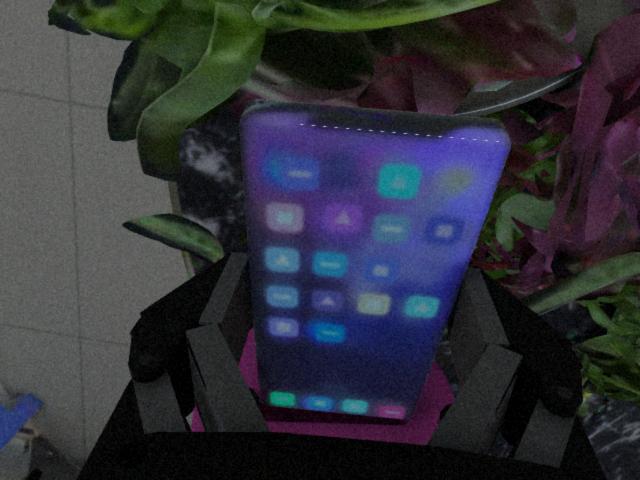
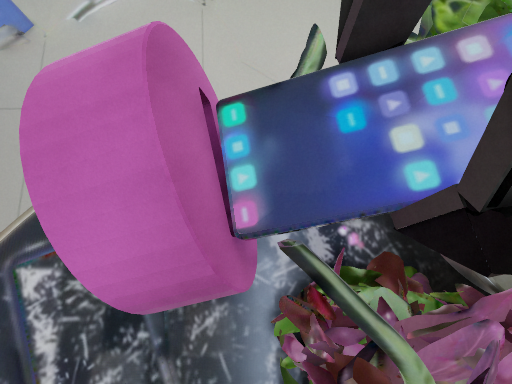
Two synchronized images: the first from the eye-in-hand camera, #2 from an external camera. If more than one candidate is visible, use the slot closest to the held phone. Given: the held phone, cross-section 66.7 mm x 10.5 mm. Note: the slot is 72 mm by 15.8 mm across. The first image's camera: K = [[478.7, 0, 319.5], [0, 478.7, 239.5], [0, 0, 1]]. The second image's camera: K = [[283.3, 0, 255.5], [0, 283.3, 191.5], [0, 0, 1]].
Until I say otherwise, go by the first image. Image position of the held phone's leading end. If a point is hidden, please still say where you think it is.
[335, 403]

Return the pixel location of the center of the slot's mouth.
[325, 406]

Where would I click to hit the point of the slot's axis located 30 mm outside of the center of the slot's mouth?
[324, 366]

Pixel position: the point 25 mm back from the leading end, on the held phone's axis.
[340, 371]

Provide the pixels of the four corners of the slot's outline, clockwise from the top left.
[247, 388], [405, 392], [408, 425], [241, 420]

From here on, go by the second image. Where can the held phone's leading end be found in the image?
[226, 168]

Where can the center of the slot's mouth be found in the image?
[219, 160]

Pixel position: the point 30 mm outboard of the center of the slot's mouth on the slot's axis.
[282, 141]

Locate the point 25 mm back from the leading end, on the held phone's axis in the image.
[280, 155]

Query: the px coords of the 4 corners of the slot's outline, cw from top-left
[198, 84], [210, 101], [240, 238], [231, 236]

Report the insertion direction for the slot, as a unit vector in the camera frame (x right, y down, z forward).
[-0.95, 0.27, 0.15]

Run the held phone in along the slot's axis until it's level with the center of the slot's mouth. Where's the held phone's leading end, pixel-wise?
[221, 170]

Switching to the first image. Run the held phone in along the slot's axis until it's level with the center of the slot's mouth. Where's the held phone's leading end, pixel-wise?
[335, 406]

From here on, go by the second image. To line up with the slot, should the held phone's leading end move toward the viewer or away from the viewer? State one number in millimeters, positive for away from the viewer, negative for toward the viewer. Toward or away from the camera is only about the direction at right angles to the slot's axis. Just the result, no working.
1.6

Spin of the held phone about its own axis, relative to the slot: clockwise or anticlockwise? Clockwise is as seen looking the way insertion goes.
Clockwise

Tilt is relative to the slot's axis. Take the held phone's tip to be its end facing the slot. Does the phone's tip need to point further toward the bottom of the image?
Yes

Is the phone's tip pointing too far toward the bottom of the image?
No

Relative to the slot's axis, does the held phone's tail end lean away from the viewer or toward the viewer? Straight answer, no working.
Toward

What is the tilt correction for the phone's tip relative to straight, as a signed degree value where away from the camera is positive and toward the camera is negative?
-3°
